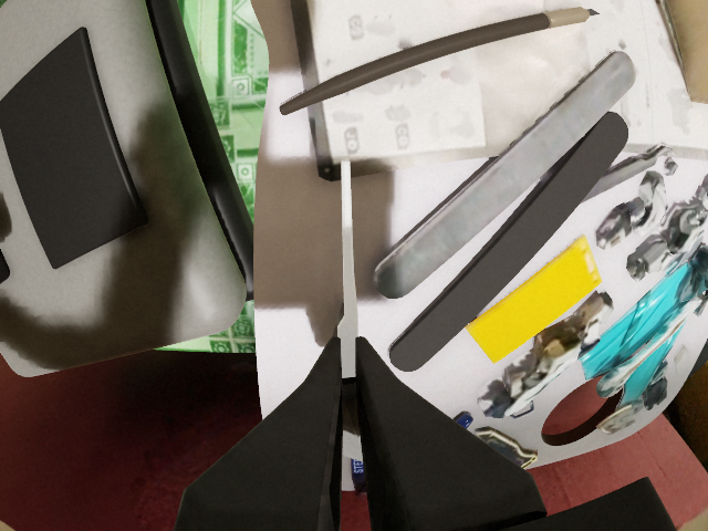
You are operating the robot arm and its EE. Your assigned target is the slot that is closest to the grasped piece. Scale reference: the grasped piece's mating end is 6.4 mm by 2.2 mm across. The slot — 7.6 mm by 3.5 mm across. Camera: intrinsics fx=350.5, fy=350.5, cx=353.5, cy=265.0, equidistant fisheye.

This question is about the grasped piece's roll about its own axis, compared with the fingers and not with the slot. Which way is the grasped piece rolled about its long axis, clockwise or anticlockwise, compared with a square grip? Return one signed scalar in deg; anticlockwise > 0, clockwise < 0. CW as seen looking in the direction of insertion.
+5
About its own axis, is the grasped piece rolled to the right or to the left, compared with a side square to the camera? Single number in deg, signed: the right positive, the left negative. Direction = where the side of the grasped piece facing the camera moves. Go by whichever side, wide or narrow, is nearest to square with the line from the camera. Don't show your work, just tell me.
+6
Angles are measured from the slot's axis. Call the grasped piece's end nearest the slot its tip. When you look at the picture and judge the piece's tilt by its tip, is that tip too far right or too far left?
The tip is too far left.
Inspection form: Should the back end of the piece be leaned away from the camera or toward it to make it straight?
The back end should be leaned 5° away from the camera.
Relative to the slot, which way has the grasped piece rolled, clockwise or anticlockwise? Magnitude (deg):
Anticlockwise, 6°
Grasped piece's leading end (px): (348, 376)
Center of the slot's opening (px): (345, 381)
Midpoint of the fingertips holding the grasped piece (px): (348, 351)
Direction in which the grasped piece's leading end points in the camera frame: [0.02, 0.89, 0.45]
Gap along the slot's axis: 3 mm
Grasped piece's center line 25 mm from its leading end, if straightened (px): (330, 316)
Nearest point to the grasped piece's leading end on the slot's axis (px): (343, 376)
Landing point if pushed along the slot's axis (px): (350, 381)
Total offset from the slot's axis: 2 mm
